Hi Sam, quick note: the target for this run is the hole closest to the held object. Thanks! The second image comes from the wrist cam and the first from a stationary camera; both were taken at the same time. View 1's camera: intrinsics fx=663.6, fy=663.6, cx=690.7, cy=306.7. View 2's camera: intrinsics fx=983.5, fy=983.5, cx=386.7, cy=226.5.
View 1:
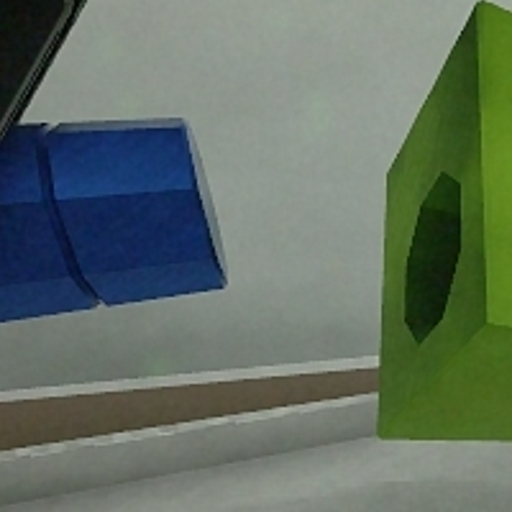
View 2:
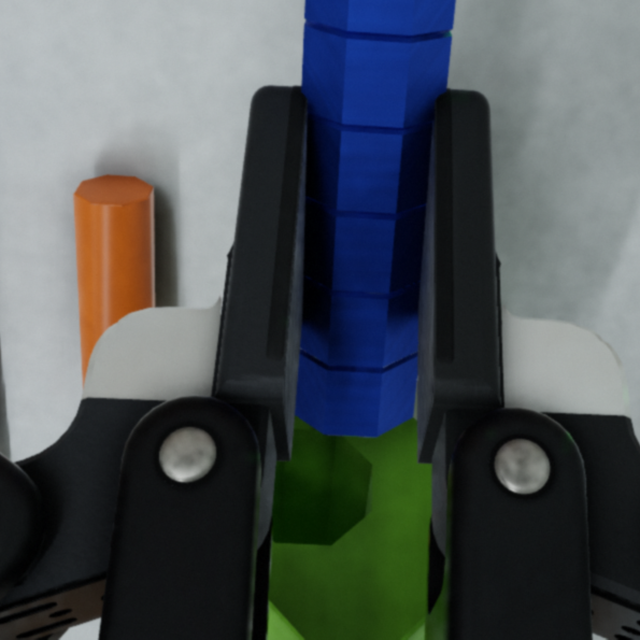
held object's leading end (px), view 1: (208, 203)
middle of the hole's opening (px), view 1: (430, 256)
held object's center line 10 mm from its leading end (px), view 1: (78, 216)
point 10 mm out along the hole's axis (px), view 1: (333, 239)
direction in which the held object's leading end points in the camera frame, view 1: [0.84, -0.19, 0.51]
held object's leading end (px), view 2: (351, 401)
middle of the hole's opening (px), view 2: (307, 484)
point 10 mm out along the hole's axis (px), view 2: (309, 445)
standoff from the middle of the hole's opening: 21 mm
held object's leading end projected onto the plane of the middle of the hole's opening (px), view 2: (341, 486)
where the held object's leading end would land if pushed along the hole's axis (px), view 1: (421, 244)

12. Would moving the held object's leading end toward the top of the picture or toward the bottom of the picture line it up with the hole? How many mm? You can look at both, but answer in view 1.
1 mm down

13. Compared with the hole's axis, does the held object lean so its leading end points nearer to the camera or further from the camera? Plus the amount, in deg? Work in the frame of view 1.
4° nearer

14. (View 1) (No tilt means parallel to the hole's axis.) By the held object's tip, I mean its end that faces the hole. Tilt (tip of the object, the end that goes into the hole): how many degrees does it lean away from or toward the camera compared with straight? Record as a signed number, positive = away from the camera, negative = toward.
-4°

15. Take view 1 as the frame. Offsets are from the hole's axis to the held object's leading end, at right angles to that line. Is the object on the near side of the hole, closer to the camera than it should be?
No

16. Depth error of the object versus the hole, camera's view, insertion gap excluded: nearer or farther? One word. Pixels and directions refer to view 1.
farther

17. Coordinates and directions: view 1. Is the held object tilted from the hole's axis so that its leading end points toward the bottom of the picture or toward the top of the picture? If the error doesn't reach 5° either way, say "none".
up

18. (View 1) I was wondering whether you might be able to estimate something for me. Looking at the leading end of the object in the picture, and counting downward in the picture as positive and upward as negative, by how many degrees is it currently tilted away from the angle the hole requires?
-20°

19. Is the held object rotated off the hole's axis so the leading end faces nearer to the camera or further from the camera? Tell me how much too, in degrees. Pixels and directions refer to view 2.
20° nearer
